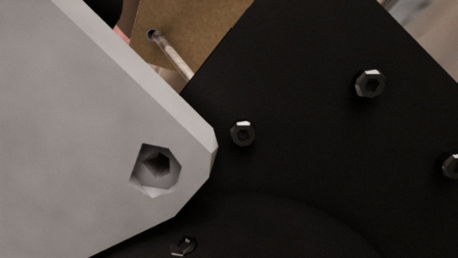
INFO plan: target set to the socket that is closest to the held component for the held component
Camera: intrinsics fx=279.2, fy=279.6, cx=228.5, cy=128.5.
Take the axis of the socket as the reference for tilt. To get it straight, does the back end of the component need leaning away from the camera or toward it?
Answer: Toward the camera

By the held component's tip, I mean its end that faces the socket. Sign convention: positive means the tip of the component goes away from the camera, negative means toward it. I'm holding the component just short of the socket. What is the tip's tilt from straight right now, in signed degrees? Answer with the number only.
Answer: -5

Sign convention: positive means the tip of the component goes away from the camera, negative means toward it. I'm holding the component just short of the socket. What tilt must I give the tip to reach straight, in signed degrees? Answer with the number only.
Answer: 5

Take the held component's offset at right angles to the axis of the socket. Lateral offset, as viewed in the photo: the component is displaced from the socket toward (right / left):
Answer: Right

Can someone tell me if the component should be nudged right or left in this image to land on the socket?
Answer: It should be nudged left.

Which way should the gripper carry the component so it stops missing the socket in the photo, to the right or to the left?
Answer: It should carry it to the left.

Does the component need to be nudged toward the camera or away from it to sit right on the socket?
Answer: Away from it

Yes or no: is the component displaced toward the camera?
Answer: Yes

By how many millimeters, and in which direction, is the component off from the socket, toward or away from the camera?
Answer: 1.5 mm toward the camera

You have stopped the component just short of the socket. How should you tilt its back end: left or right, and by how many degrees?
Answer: Left, 25°

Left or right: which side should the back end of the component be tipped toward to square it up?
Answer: Left
